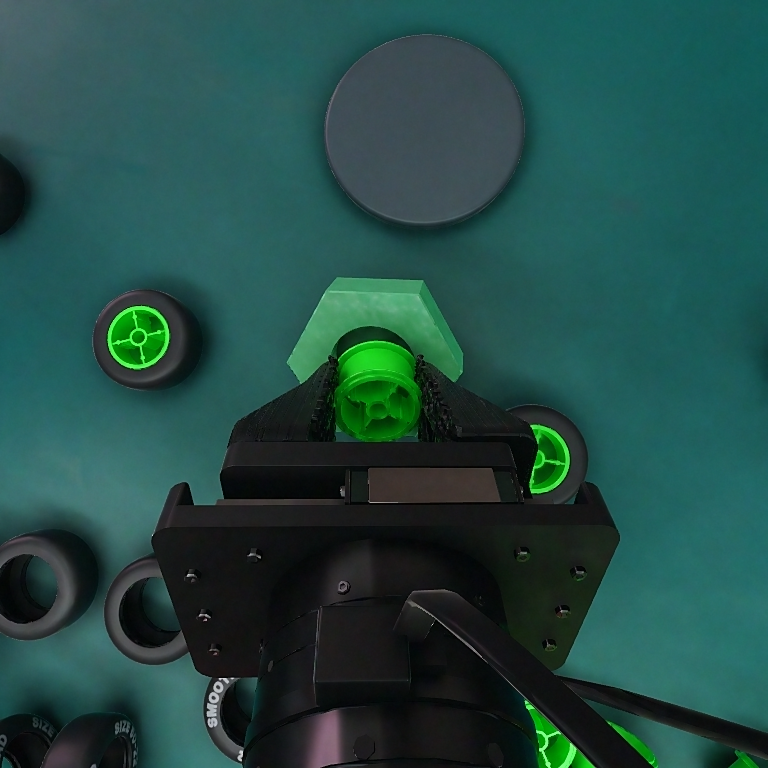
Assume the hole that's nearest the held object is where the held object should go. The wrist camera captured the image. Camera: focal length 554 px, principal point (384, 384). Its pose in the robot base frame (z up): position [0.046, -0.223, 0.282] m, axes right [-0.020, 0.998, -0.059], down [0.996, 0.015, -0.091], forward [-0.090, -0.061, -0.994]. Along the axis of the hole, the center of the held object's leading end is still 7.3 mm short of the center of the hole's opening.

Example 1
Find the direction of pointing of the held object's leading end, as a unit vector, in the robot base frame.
[-0.67, -0.10, -0.74]

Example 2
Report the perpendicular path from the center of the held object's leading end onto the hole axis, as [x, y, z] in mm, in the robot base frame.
[-0.1, -2.6, -0.2]

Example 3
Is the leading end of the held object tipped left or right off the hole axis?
left

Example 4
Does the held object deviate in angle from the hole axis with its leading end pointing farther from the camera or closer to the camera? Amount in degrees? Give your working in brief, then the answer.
Leading end at (376, 375)
20 mm back along its center line: (377, 407)
If it were straight, that would be at (367, 398)
The difference has a component of 6.3 px farther from the camera
At about 2.42 px/mm, that's 6.3 / 2.42 = 2.6 mm
Its tail end leans asin(2.6 / 20) = 7° that way, so its leading end points closer to the camera
Answer: 7 degrees closer

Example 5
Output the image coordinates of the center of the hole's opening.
(372, 367)

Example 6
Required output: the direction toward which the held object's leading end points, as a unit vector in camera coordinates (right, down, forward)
[-0.04, -0.60, 0.80]

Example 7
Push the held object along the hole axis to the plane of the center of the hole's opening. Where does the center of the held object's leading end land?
(378, 368)

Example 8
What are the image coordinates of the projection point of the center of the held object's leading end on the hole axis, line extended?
(369, 375)
